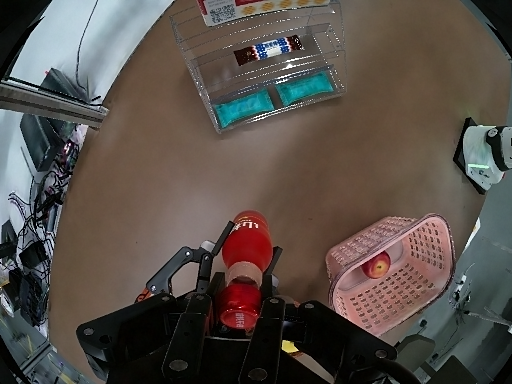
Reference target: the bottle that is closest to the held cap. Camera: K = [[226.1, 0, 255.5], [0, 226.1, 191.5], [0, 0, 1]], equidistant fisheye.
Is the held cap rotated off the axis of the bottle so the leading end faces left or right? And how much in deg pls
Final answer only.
3 deg left
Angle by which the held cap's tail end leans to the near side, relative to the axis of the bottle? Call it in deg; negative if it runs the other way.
-21
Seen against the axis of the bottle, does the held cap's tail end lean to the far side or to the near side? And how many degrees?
21 deg to the far side
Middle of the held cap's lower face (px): [241, 296]
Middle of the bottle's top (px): [242, 289]
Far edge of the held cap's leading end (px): [239, 307]
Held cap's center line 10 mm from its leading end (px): [240, 308]
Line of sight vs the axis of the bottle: 31 deg
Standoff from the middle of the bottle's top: 9.1 mm
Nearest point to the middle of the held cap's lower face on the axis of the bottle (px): [242, 296]
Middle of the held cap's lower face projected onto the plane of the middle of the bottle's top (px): [242, 289]
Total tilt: 21 deg
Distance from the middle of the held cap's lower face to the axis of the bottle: 0.2 mm
